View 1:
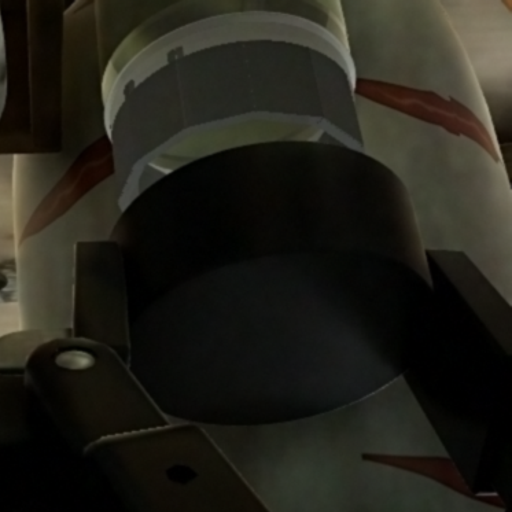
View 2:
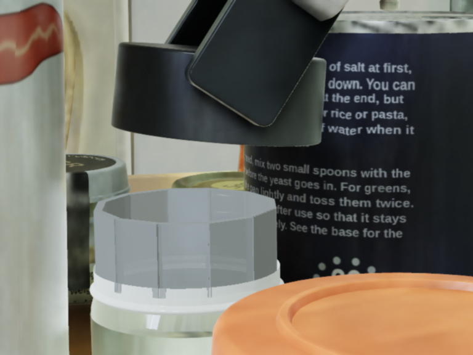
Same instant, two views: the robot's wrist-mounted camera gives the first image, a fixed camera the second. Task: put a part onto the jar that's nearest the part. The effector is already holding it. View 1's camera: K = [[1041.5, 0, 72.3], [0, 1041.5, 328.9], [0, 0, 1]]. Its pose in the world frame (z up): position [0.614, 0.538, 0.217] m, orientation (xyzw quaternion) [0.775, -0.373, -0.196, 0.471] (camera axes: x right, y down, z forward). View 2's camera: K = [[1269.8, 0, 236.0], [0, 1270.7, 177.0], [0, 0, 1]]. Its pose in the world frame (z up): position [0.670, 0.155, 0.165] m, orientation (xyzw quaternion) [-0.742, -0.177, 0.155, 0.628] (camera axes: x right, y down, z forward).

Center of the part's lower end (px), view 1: (256, 248)
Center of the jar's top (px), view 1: (243, 194)
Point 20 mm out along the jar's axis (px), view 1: (258, 291)
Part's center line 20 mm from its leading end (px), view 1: (274, 350)
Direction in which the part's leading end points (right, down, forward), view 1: [-0.03, -0.82, 0.57]
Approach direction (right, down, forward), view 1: [-0.05, -0.88, 0.48]
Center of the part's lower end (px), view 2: (215, 133)
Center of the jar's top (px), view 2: (185, 203)
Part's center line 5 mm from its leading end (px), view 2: (217, 112)
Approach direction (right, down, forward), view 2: [0.01, 0.99, 0.16]
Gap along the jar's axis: 16.4 mm
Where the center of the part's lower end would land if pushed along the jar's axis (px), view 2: (216, 201)
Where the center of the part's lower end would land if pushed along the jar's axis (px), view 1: (244, 167)
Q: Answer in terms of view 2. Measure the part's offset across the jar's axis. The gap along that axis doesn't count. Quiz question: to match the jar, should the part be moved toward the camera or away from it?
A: Toward it
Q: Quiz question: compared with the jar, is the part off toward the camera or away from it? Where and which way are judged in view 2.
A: Away from it
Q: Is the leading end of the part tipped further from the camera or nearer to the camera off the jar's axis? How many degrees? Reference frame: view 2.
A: Nearer, 1.9°
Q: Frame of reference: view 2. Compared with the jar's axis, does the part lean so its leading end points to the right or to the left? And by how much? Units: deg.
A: Left, 5.5°
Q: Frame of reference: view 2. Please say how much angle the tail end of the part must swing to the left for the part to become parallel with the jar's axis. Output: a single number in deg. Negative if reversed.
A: +5.5
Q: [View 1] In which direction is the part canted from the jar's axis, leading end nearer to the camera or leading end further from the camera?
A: Further
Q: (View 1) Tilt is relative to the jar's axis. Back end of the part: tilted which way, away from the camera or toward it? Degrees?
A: Toward the camera, 5.8°
